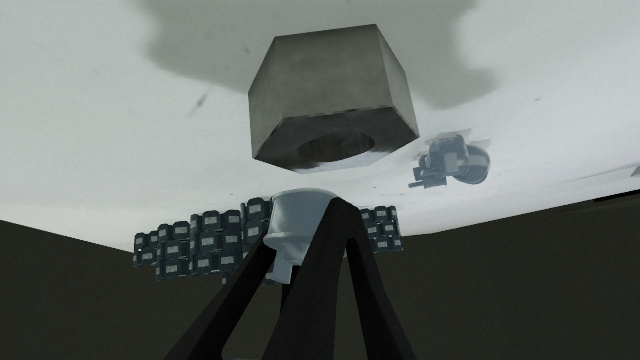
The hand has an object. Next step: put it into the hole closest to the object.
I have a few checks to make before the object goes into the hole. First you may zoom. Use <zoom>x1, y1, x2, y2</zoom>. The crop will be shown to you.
<zoom>210, 40, 440, 270</zoom>
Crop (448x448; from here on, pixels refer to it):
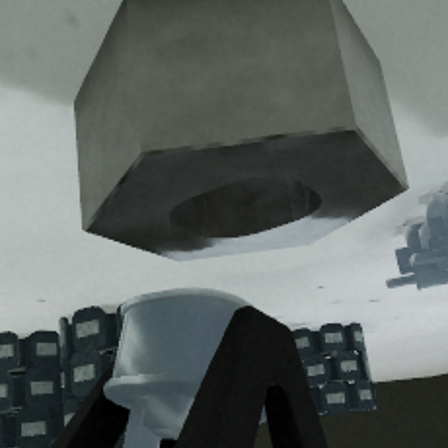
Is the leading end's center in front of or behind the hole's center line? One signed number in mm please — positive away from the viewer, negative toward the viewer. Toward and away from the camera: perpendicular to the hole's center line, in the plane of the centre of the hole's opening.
-1.3
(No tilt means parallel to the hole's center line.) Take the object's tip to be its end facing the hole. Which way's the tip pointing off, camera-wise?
Away from the camera.
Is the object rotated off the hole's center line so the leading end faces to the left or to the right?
right
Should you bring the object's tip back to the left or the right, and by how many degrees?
The left, 13°
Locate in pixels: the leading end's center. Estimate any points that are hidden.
(199, 320)
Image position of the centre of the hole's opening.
(245, 211)
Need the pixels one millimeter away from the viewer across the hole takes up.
1.6
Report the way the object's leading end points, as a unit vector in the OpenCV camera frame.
[0.12, -0.87, 0.47]
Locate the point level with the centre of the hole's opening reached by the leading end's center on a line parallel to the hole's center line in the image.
(187, 217)
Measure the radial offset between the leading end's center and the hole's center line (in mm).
13.9 mm
